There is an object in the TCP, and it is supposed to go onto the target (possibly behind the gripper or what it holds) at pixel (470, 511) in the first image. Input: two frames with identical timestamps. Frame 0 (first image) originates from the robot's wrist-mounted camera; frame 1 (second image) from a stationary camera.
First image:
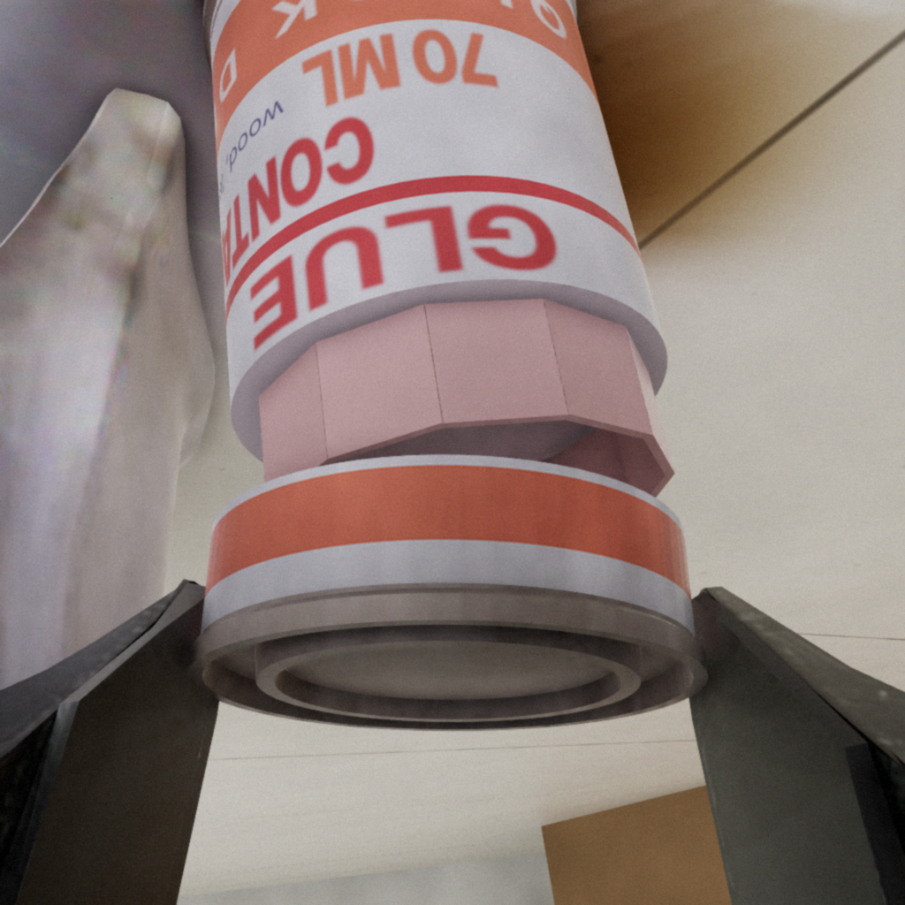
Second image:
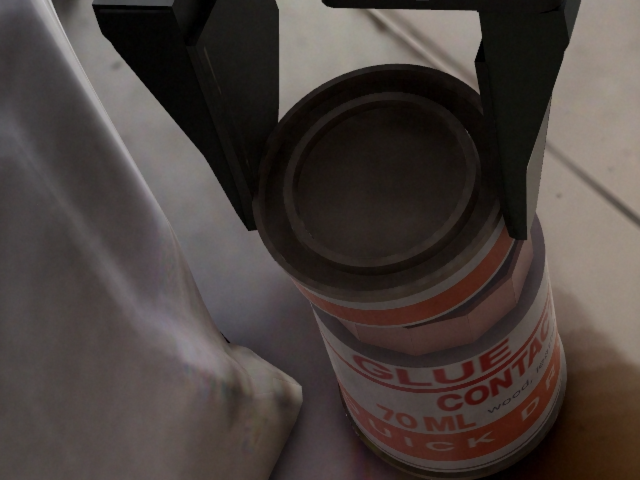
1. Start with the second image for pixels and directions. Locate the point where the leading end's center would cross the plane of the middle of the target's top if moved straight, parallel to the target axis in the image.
(400,223)
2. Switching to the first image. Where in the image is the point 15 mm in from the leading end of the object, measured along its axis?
(449,652)
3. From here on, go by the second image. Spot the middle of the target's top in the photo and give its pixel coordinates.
(415,225)
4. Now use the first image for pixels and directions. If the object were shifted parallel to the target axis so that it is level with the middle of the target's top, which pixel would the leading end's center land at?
(443,515)
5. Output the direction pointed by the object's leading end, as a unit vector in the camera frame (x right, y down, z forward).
[0.00, -0.91, 0.42]
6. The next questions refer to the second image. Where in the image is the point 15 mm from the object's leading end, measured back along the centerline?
(383,187)
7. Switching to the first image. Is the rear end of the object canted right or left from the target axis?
left
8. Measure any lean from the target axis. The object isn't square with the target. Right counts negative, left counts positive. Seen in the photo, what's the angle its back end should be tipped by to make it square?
-8.3°
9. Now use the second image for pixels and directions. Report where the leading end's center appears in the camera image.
(398,214)
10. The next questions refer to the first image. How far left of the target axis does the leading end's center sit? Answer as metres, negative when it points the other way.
0.0040
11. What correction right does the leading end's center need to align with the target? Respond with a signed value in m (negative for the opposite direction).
0.0040
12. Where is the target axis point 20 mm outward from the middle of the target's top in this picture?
(492,642)
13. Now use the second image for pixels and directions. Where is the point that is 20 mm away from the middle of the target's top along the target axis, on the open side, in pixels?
(406,190)
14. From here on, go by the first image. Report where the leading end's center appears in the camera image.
(449,551)
